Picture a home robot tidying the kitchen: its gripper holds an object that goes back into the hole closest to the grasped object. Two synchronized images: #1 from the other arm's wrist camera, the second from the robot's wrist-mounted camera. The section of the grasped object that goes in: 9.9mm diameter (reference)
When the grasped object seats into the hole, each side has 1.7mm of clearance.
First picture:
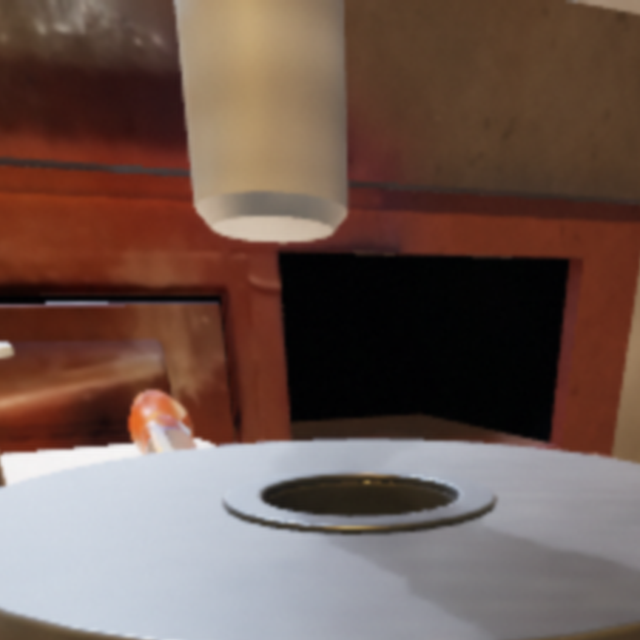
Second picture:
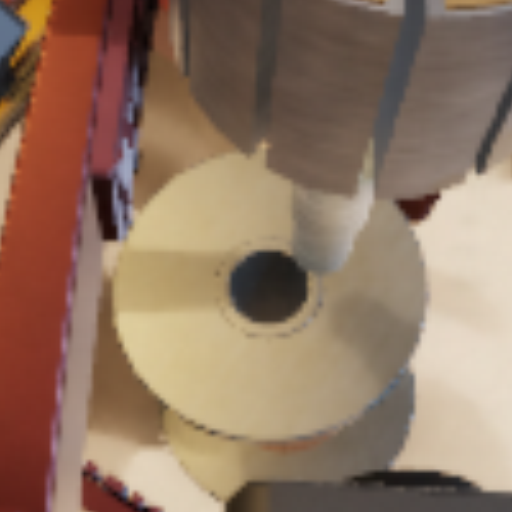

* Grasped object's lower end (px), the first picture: (273, 230)
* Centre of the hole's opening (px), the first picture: (360, 492)
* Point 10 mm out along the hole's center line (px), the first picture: (356, 320)
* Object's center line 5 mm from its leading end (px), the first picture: (267, 131)
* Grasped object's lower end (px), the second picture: (319, 248)
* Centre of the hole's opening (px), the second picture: (268, 286)
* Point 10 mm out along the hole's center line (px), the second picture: (265, 264)
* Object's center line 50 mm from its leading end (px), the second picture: (347, 121)
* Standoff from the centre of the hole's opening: 0.0149 m
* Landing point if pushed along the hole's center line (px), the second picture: (321, 281)
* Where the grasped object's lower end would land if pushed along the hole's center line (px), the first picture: (289, 472)

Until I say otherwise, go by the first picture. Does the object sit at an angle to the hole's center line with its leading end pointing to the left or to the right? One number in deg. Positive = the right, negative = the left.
0

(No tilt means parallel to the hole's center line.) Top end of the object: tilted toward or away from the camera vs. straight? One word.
away

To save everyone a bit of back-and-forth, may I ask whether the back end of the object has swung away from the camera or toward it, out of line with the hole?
Away

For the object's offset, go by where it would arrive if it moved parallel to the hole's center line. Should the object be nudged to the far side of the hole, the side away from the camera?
No

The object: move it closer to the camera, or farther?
Closer

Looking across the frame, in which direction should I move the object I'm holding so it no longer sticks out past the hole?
To the right.

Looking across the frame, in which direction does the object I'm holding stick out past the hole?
To the left.
